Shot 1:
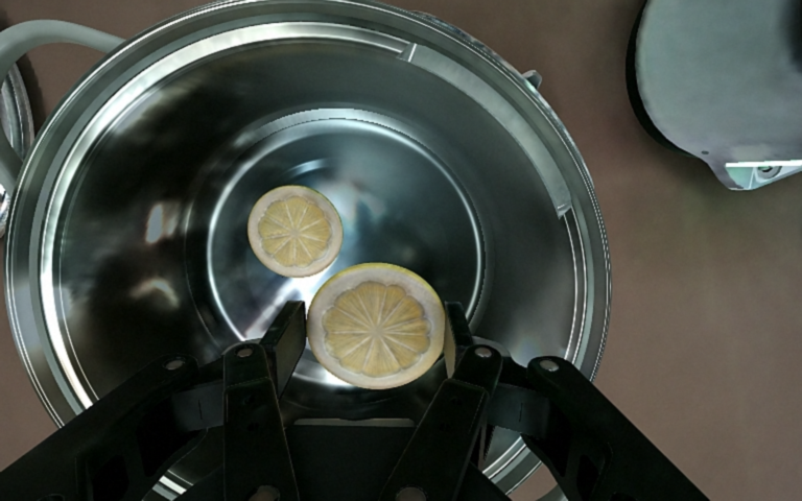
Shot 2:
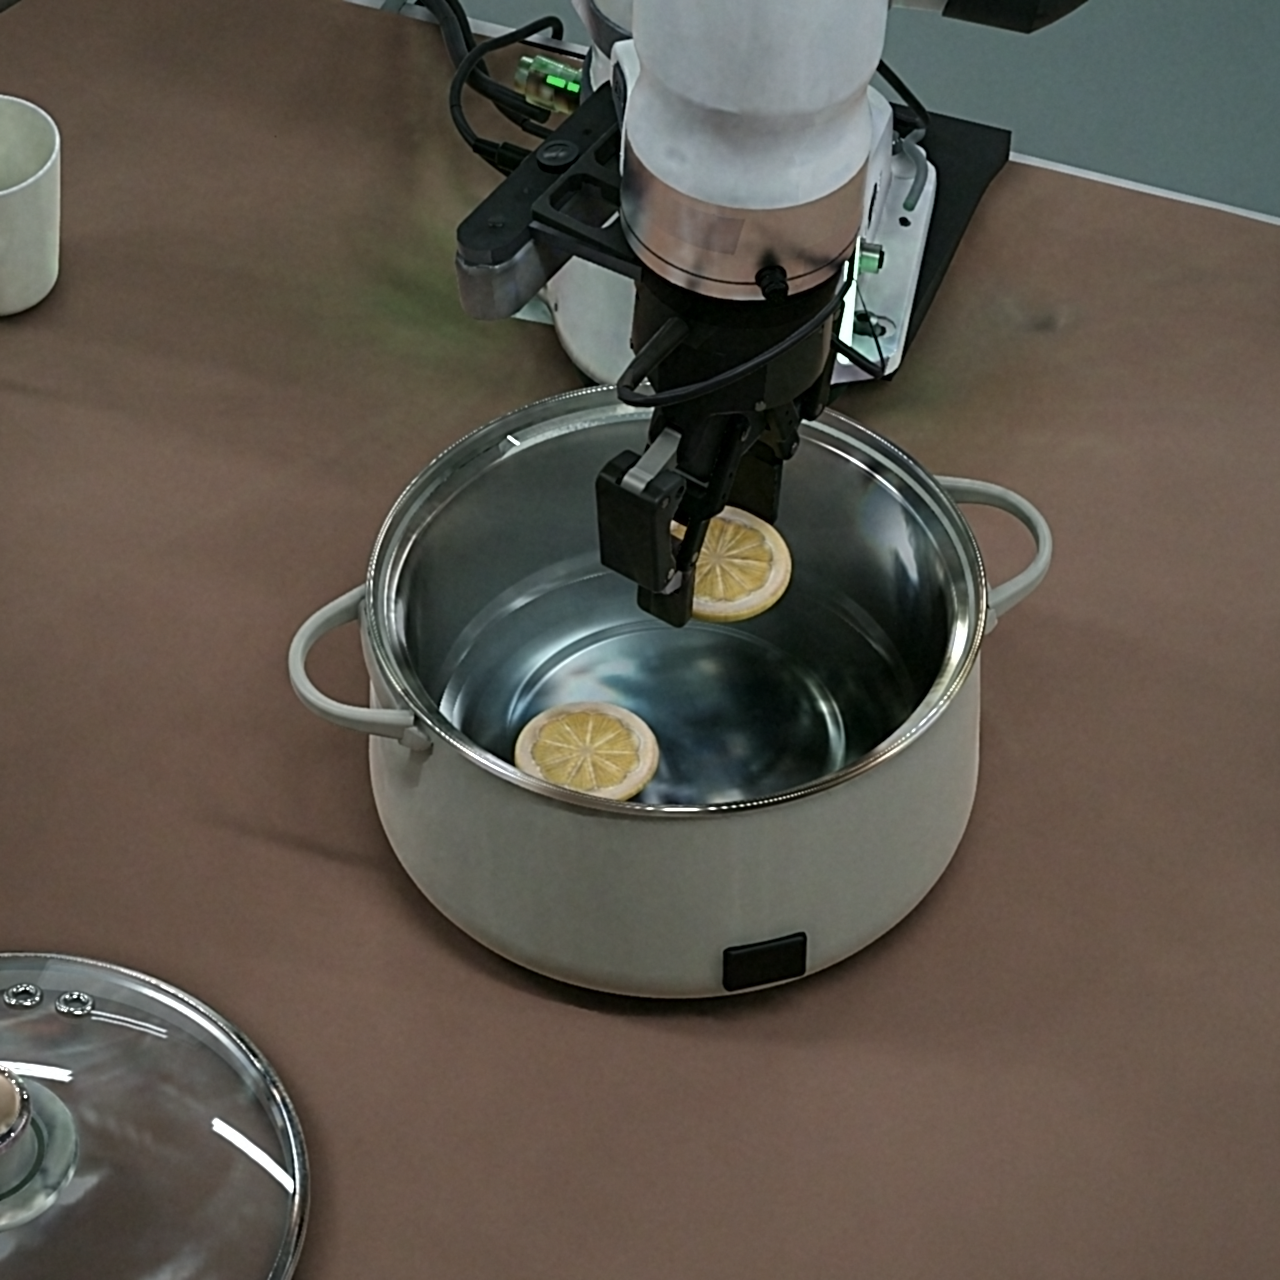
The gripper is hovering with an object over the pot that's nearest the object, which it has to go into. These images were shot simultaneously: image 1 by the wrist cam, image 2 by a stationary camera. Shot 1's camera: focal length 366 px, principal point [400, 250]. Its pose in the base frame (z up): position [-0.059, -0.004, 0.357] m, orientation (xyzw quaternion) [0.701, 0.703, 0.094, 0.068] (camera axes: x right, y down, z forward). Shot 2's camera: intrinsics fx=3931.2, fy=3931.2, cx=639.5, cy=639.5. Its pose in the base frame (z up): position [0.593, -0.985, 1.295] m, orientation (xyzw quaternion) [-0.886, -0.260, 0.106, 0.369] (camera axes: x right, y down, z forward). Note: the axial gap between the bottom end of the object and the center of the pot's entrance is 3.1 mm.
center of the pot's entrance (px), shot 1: [323, 316]
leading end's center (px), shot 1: [377, 326]
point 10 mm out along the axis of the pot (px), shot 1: [319, 326]
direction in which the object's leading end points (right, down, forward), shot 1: [-0.01, -0.31, 0.95]
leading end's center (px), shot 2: [714, 566]
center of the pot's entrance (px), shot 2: [676, 603]
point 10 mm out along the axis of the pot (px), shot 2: [676, 585]
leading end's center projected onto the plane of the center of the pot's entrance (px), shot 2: [714, 572]
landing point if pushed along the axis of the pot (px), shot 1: [377, 323]

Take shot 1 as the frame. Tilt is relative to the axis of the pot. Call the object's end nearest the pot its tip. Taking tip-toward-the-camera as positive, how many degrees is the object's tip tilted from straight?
5 degrees

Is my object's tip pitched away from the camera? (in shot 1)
No.

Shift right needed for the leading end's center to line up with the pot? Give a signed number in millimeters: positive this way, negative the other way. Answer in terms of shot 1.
-23.8

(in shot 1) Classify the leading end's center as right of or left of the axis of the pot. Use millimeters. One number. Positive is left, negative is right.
-23.8

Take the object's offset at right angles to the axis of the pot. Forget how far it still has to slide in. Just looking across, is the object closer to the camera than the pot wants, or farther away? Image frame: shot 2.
farther away

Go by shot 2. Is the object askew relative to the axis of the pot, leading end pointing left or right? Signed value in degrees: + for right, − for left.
-3

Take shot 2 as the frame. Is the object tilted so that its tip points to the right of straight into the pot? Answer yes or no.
no

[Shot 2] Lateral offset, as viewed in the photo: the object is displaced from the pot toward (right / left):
Right

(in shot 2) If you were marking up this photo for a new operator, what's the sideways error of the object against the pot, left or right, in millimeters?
Right, 15.1 mm

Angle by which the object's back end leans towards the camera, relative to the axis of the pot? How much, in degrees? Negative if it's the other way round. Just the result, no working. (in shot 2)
4

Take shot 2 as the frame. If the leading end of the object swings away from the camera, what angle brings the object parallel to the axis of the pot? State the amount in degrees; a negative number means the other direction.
-4
